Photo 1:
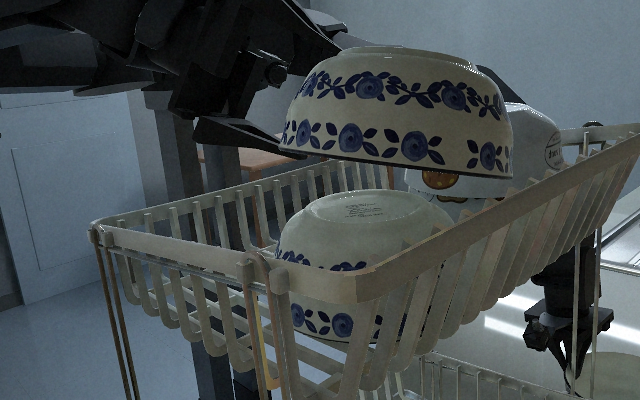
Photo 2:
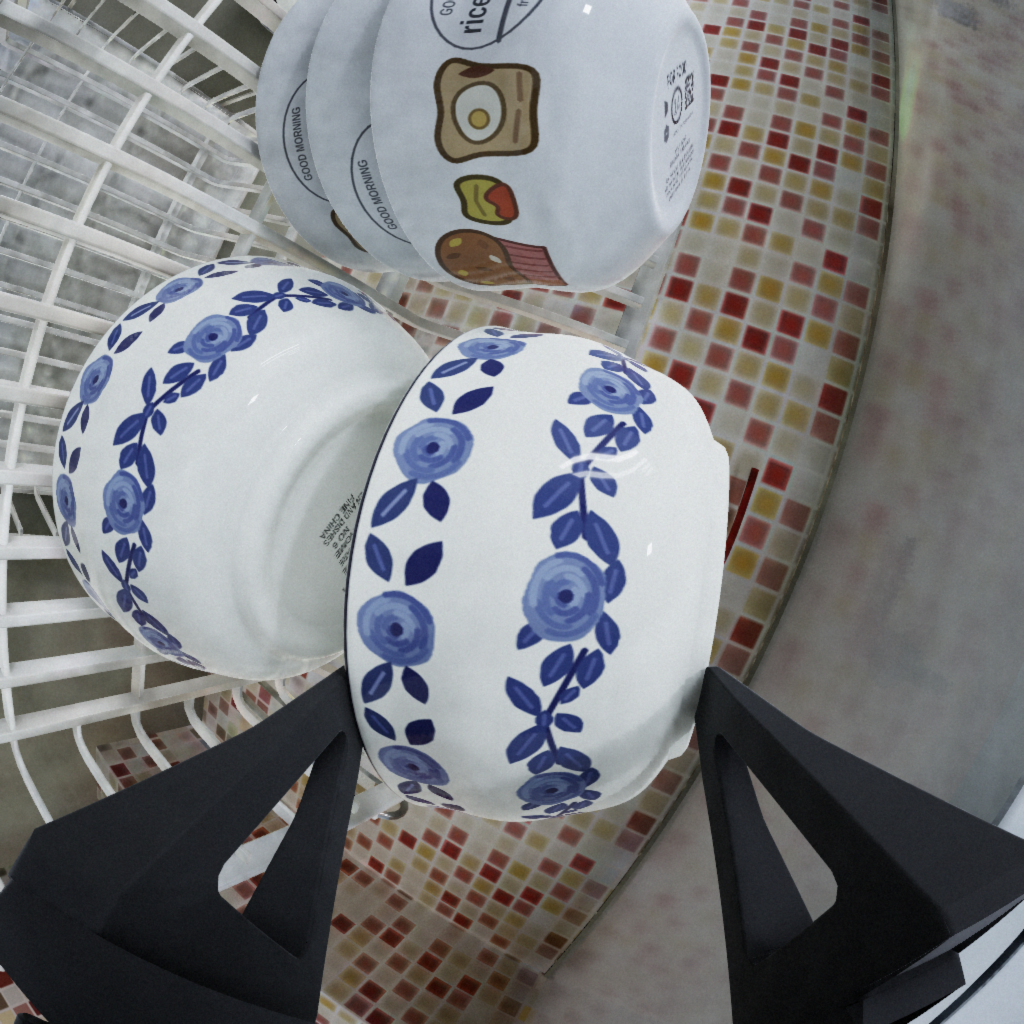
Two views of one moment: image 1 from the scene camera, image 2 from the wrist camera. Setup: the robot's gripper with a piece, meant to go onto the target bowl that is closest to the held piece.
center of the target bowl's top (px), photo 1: (365, 204)
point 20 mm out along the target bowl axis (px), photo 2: (419, 557)
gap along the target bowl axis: 33 mm
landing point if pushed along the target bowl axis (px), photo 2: (415, 533)
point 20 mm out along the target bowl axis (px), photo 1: (363, 178)
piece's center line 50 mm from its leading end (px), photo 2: (649, 594)
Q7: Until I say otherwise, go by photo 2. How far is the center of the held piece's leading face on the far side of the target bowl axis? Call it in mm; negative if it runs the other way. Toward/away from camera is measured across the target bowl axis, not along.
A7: 27
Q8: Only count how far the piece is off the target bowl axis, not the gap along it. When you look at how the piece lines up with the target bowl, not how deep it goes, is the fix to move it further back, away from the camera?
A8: No
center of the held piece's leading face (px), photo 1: (392, 164)
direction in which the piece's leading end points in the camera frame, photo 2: [-0.93, -0.10, 0.36]
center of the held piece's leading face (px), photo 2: (495, 571)
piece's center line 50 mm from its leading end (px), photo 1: (402, 89)
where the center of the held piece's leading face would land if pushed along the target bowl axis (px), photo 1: (394, 211)
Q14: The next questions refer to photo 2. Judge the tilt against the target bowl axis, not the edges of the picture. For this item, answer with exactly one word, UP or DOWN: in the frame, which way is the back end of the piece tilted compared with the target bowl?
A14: UP
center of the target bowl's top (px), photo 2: (368, 531)
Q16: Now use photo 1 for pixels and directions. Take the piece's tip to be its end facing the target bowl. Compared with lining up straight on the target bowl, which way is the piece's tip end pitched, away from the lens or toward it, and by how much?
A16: Toward the lens, 11°
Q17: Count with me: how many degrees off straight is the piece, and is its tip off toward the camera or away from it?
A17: 11 degrees, toward the camera.
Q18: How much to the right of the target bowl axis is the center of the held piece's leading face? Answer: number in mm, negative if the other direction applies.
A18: 20
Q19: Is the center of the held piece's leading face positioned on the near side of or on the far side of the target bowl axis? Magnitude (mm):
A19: near side, 19 mm
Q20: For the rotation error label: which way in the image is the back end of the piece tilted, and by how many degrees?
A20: Right, 11°
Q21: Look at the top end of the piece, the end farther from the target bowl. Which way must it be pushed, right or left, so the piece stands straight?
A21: Left
